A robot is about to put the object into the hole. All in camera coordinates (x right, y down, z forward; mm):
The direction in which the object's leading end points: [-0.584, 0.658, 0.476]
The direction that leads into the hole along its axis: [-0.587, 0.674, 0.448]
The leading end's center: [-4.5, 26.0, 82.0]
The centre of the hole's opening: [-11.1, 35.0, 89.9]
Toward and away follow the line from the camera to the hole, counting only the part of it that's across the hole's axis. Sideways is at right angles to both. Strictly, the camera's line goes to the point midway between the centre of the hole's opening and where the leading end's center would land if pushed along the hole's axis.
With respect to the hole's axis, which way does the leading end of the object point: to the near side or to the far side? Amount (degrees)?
2 deg to the far side

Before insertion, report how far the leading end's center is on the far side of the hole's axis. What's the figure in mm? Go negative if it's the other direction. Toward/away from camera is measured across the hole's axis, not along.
-2.2

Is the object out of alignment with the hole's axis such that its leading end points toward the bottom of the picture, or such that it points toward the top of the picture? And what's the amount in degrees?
1 deg up
